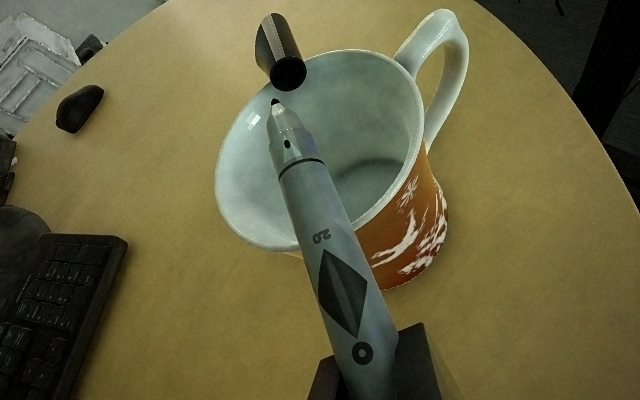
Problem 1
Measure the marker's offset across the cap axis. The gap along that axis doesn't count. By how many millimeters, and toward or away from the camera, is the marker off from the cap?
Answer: 8 mm toward the camera.
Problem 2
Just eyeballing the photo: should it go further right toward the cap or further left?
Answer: It should go further right.
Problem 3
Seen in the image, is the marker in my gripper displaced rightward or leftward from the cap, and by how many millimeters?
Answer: Leftward, 9 mm
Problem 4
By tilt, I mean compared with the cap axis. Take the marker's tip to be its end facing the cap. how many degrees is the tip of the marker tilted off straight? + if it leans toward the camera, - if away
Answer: +4°
